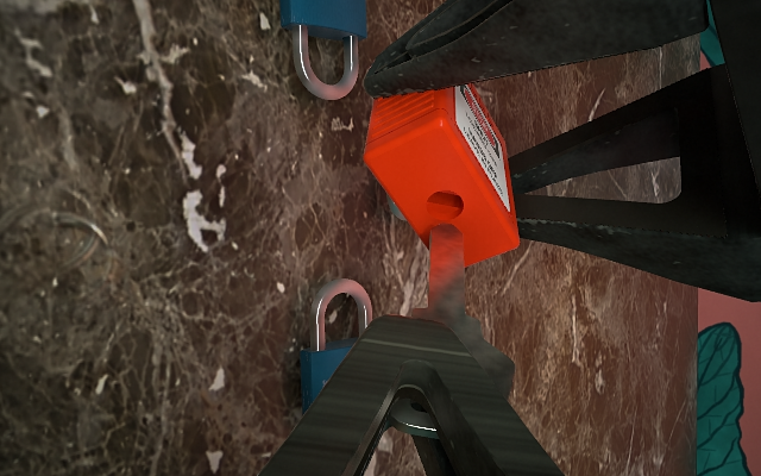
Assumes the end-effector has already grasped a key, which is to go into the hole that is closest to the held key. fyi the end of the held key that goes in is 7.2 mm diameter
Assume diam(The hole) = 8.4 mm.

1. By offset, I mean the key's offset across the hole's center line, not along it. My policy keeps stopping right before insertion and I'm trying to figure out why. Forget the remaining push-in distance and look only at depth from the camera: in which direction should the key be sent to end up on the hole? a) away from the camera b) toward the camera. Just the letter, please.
b
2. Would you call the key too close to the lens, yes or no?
No
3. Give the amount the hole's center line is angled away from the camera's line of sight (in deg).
37
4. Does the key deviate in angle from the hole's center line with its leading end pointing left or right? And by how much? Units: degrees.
1 deg right
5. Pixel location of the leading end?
(446, 226)
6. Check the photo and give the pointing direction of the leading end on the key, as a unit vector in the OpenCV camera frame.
[0.09, -0.58, 0.81]
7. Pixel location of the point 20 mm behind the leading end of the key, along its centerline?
(446, 284)
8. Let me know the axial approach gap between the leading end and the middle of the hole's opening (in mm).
1.6
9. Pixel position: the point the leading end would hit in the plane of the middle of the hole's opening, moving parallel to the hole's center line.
(446, 222)
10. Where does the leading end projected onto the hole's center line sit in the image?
(444, 209)
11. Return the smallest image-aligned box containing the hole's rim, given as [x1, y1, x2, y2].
[426, 190, 463, 220]
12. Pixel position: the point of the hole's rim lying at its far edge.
(444, 220)
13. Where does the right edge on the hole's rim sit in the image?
(463, 205)
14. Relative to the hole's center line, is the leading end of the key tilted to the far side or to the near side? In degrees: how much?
5 deg to the far side
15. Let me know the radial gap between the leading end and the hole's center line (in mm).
4.9
